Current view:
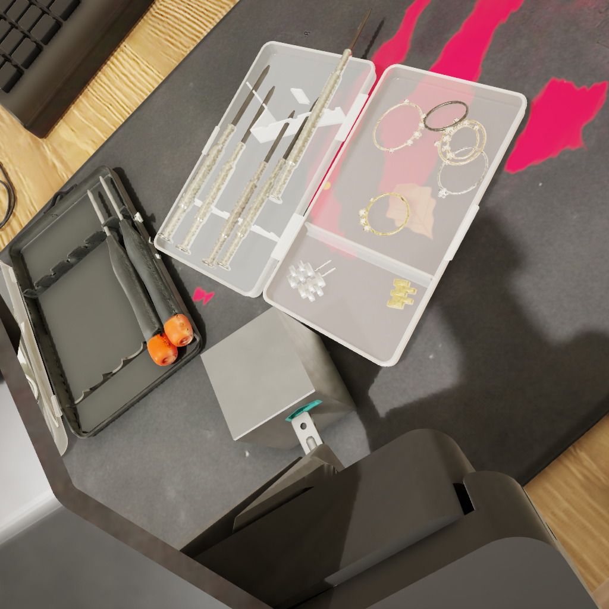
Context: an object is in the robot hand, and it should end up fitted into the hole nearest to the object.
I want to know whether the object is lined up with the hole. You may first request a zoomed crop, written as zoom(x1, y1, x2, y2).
zoom(240, 360, 340, 460)
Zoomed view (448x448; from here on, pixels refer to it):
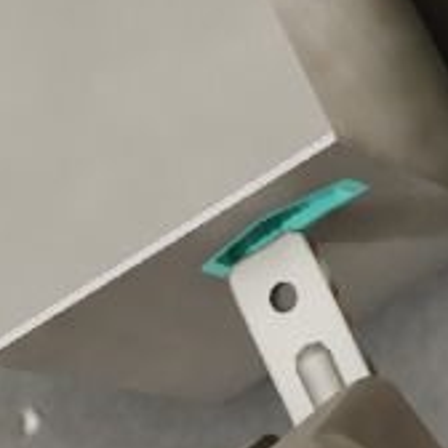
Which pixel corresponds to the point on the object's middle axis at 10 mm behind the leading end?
[321, 371]
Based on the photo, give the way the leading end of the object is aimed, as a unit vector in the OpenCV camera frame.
[-0.42, -0.78, 0.46]
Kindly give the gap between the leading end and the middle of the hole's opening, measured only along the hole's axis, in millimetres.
1 mm
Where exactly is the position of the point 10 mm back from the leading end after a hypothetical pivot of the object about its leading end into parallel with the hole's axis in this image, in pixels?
[320, 371]
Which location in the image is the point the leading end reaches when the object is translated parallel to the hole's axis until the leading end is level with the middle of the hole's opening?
[254, 229]
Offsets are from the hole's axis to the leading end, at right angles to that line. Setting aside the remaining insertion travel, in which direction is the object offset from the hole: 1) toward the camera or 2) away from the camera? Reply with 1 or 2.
1
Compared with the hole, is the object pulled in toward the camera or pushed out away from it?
Pulled in
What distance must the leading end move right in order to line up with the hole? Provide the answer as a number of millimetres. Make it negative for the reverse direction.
2
